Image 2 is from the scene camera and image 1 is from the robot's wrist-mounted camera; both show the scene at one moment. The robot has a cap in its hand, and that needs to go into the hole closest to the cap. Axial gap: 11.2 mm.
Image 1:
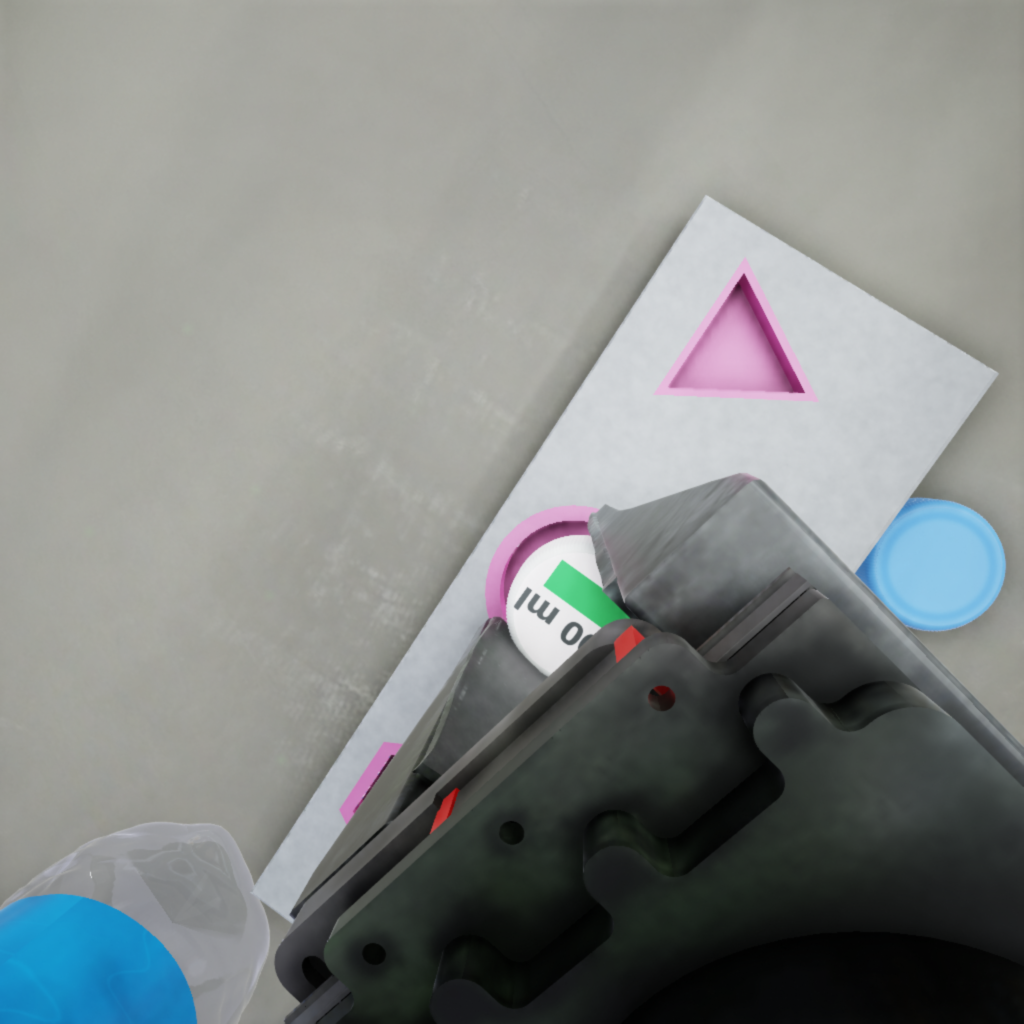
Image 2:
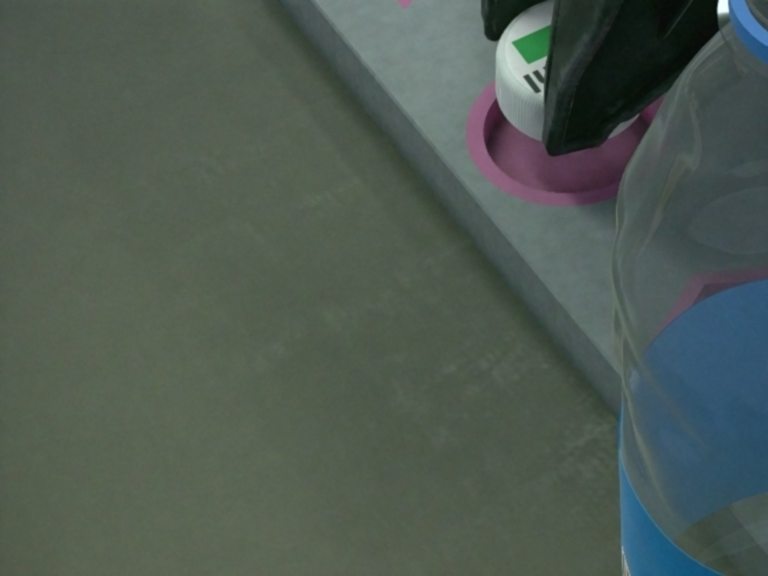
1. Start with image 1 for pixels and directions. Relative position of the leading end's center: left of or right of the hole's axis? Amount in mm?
2.0 mm right

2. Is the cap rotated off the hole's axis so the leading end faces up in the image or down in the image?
up

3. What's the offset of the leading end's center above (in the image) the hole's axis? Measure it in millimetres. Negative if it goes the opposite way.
-0.3

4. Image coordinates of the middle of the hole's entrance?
(573, 594)

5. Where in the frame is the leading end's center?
(580, 603)

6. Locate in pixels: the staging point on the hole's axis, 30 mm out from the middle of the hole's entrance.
(568, 617)

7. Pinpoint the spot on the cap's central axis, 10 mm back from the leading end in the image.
(578, 613)

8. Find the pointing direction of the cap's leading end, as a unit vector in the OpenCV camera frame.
[0.15, -0.10, 0.98]

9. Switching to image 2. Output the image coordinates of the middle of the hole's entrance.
(568, 128)

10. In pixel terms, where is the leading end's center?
(571, 87)

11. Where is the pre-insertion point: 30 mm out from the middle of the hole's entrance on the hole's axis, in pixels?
(562, 31)

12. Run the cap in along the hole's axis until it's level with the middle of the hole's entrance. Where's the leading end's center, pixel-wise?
(573, 122)

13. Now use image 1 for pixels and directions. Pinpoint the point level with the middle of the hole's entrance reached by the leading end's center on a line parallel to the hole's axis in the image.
(581, 596)
